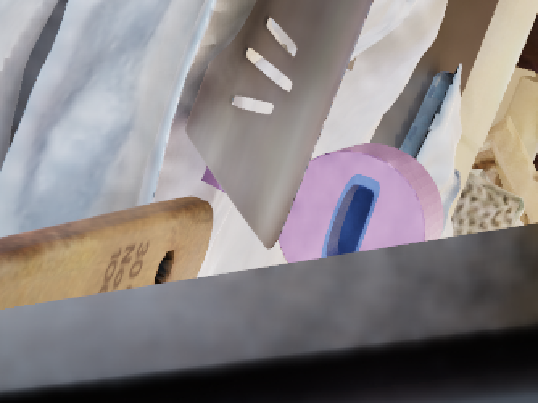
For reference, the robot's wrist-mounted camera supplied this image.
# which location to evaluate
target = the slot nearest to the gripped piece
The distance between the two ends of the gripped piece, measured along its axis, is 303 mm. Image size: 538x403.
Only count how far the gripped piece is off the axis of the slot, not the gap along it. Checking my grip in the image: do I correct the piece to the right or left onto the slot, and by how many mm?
Right, 7.0 mm

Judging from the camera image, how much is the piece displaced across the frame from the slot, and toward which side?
7.0 mm toward the left

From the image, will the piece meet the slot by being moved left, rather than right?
No

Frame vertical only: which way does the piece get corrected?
Toward the bottom

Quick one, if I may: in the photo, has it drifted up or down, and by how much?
Up, 7.8 mm

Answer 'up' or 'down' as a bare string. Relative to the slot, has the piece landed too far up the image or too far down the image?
up

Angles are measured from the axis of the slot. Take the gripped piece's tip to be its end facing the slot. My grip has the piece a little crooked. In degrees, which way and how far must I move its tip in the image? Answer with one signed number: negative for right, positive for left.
2°

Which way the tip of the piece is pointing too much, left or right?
It points too much to the right.

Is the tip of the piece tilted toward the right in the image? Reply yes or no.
yes
